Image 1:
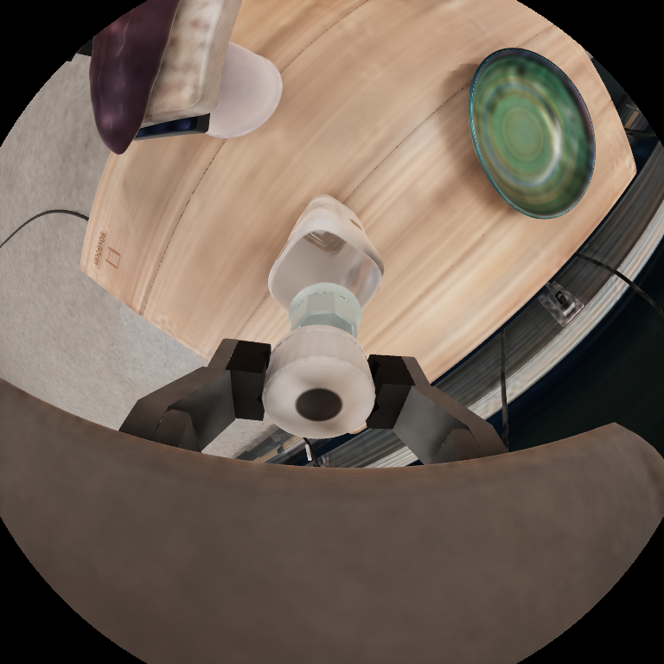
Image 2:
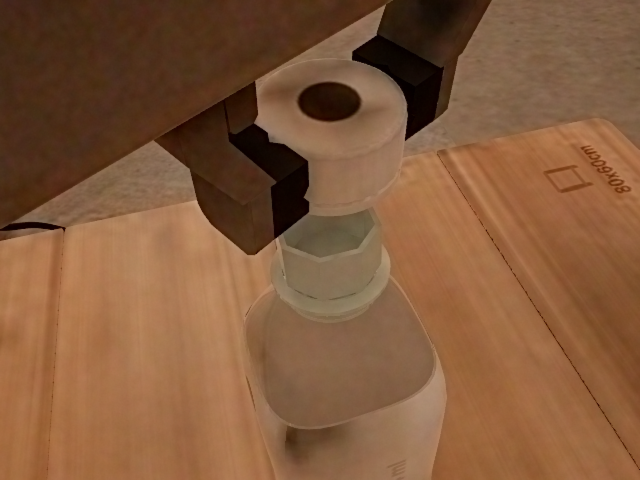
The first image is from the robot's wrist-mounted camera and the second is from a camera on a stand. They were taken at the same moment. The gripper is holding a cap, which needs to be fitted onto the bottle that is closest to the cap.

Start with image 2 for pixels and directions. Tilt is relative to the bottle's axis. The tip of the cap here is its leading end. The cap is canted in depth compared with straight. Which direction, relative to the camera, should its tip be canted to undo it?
Toward the camera
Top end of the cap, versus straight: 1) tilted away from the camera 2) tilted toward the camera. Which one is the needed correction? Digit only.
1
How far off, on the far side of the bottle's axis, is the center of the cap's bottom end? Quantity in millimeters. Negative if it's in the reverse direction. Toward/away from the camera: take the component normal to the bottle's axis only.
1.2
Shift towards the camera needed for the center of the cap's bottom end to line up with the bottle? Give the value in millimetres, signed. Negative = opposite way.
1.2
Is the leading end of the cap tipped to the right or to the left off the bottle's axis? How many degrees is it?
Left, 3.0 deg
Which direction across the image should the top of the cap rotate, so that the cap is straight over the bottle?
Left
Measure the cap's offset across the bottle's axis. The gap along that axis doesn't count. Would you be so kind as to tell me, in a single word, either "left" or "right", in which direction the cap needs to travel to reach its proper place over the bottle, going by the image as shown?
left
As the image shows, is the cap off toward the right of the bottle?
Yes
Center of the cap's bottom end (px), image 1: (318, 367)
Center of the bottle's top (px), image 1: (324, 339)
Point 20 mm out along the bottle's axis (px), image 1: (324, 376)
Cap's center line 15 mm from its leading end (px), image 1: (318, 399)
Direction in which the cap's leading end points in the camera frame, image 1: [-0.05, -0.49, 0.87]
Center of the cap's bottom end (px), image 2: (329, 164)
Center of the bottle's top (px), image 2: (325, 221)
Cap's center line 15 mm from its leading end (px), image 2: (329, 110)
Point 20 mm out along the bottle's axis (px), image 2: (320, 155)
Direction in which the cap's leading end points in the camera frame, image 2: [0.01, 0.64, 0.77]
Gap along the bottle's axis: 16.3 mm
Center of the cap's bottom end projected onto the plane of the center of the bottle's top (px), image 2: (333, 217)
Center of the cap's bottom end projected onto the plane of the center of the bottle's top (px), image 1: (319, 337)
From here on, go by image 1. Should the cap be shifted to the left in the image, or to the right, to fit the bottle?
It should be shifted to the right.
